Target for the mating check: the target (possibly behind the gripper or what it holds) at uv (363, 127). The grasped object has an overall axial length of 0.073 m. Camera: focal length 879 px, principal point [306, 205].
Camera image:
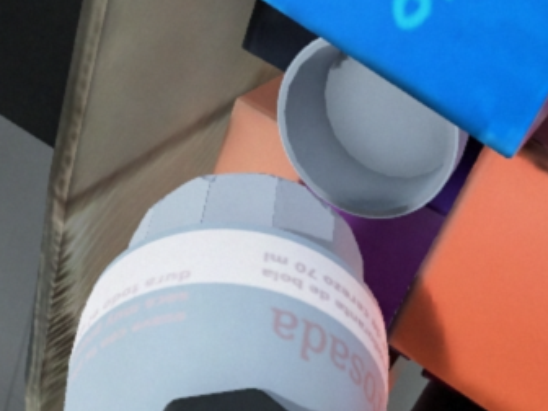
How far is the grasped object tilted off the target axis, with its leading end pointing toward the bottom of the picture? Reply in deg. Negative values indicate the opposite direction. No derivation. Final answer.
-11
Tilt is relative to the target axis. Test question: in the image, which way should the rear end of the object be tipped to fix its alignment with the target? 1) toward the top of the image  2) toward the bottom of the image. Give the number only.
1
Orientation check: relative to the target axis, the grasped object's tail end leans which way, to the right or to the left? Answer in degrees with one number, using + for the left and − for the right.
-24
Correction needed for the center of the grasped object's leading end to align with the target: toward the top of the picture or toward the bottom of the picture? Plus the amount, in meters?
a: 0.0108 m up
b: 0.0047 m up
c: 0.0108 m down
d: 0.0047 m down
b
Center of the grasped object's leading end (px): [246, 264]
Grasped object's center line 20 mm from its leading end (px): [236, 335]
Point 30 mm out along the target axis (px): [313, 164]
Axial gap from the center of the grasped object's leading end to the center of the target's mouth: 0.0739 m
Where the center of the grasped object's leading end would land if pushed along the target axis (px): [386, 147]
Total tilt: 27°
